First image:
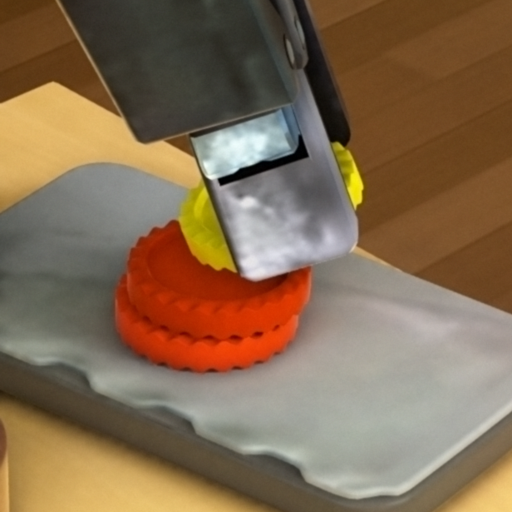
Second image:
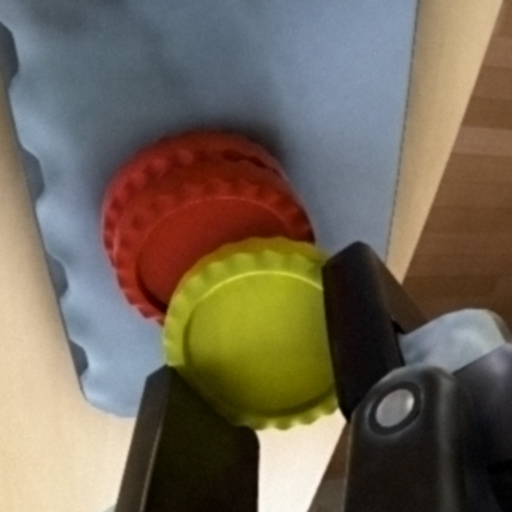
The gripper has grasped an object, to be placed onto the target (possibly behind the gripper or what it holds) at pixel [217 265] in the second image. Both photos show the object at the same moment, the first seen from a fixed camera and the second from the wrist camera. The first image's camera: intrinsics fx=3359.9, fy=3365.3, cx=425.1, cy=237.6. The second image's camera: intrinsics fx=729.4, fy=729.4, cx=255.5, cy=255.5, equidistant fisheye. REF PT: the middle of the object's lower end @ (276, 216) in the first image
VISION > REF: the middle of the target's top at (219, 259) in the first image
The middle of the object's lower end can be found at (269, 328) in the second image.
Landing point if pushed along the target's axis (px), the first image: (275, 257)
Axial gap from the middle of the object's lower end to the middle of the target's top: 8.2 mm
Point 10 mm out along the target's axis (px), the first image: (219, 210)
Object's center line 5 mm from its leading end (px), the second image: (268, 345)
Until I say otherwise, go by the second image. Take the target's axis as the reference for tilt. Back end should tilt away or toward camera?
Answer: away
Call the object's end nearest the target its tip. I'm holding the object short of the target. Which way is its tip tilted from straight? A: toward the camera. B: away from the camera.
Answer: B
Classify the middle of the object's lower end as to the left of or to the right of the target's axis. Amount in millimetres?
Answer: Right, 5.5 mm
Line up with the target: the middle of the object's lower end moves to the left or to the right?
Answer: Left
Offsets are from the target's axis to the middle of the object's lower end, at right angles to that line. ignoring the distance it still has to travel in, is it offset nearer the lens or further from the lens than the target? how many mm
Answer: further from the lens, 8.2 mm
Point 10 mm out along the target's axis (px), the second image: (227, 309)
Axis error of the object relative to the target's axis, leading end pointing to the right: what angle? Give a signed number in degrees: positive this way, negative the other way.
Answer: 9.8
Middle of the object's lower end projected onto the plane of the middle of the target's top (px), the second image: (259, 292)
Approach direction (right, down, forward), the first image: [-0.04, 0.85, 0.52]
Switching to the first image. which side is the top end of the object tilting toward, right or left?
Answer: left
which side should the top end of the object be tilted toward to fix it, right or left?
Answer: right
